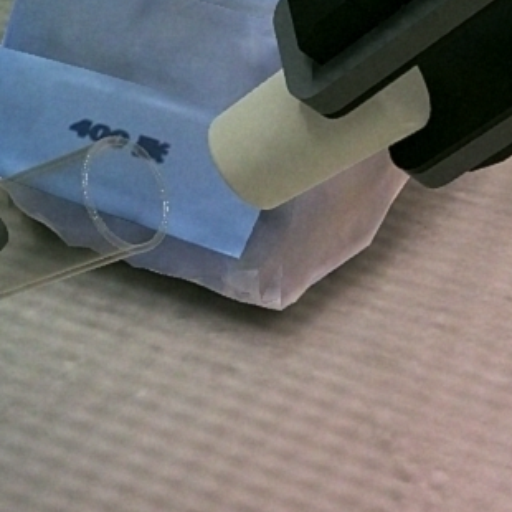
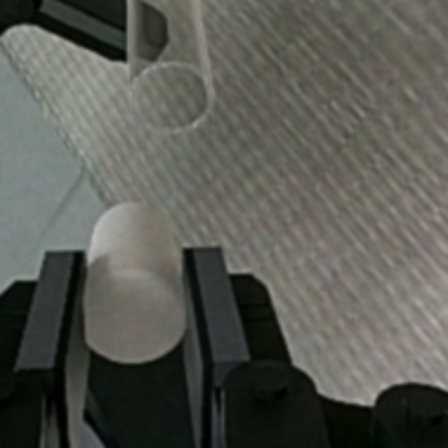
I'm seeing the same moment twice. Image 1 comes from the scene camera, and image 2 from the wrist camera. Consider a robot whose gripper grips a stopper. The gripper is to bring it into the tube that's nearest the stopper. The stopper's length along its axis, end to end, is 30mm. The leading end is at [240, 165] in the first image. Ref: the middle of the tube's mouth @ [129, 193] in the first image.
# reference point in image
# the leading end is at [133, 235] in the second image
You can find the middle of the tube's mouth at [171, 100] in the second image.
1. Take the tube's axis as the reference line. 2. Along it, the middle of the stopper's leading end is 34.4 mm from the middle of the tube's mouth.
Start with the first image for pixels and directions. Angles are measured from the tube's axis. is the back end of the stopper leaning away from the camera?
yes
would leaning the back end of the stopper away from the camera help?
no
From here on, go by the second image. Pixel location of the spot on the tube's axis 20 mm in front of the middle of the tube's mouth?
[176, 152]
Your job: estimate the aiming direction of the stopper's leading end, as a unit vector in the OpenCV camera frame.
[-0.07, -0.41, 0.91]
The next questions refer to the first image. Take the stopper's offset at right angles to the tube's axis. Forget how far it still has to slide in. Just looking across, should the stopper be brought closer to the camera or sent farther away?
farther away
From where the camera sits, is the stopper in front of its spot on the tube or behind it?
in front
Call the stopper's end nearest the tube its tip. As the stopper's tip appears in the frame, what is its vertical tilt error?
Tip tilted down
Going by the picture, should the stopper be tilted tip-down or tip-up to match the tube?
tip-up
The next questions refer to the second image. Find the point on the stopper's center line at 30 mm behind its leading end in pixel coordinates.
[133, 321]
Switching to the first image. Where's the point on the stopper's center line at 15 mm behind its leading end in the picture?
[315, 118]
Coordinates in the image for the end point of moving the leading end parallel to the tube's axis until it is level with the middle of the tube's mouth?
[80, 224]
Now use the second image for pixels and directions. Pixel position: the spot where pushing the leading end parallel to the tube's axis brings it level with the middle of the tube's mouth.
[132, 136]
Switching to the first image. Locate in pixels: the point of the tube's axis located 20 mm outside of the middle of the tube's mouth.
[218, 160]
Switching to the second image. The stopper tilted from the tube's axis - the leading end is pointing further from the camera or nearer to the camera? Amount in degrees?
further, 14°
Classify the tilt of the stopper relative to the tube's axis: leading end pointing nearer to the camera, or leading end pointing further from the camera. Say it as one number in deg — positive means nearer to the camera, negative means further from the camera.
-14
